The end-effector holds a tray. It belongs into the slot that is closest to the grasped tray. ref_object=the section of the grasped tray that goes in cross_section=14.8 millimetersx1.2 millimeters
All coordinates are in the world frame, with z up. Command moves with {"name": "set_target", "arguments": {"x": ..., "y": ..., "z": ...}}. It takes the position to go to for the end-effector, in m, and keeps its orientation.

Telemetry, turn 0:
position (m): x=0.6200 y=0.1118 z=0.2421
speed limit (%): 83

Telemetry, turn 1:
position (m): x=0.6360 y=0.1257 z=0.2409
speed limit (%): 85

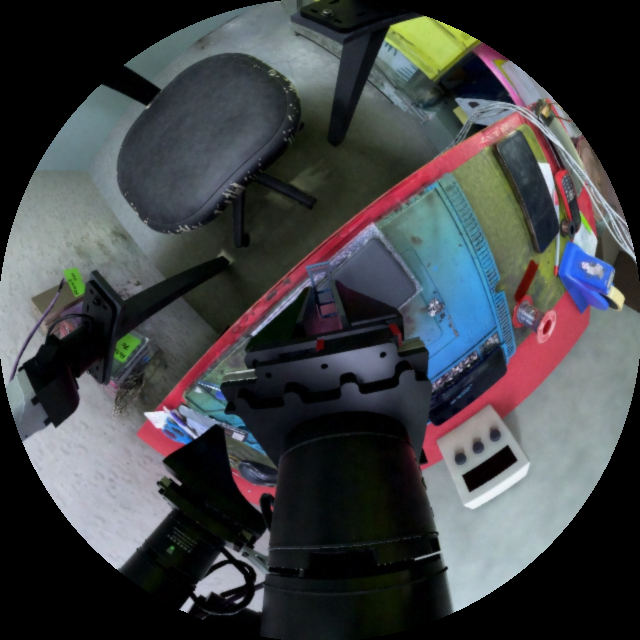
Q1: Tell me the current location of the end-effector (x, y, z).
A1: x=0.6360 y=0.1257 z=0.2409
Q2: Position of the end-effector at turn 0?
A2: x=0.6200 y=0.1118 z=0.2421
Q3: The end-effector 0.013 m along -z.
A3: {"name": "set_target", "arguments": {"x": 0.6360, "y": 0.1257, "z": 0.2279}}
